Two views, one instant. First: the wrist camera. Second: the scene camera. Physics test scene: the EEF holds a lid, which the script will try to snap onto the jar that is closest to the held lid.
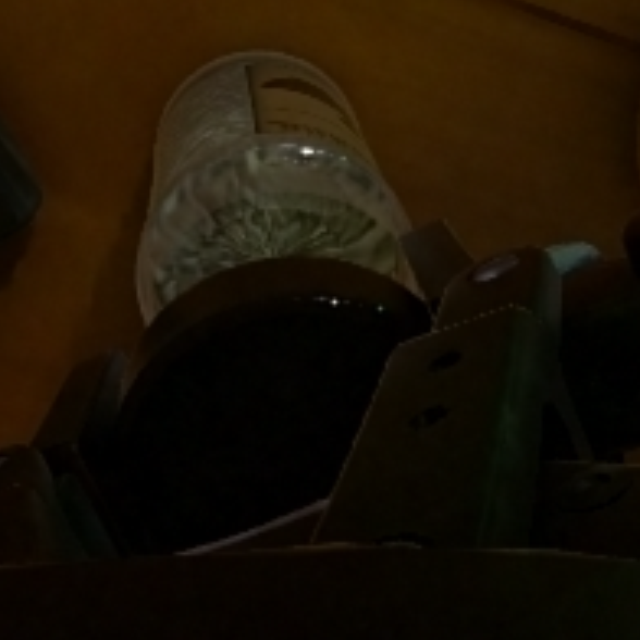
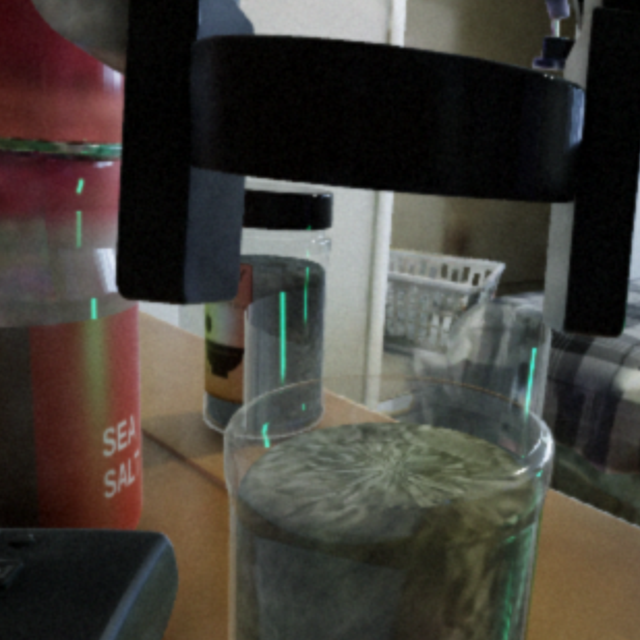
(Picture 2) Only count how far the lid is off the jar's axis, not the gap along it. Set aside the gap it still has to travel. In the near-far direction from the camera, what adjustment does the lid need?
Move it farther from the camera.
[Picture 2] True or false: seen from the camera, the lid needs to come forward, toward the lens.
False
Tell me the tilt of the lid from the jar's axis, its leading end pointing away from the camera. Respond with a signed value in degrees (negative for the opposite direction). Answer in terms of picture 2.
-1
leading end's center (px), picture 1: (294, 413)
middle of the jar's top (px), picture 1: (279, 282)
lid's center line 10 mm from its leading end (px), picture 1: (299, 453)
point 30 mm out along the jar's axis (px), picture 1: (294, 374)
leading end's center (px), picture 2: (394, 183)
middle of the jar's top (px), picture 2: (397, 418)
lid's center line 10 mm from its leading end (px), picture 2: (398, 97)
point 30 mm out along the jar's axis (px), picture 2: (412, 199)
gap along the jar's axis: 32.1 mm
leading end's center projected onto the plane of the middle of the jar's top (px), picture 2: (379, 429)
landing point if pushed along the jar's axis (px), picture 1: (277, 310)
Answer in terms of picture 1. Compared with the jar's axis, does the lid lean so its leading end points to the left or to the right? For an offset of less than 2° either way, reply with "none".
none
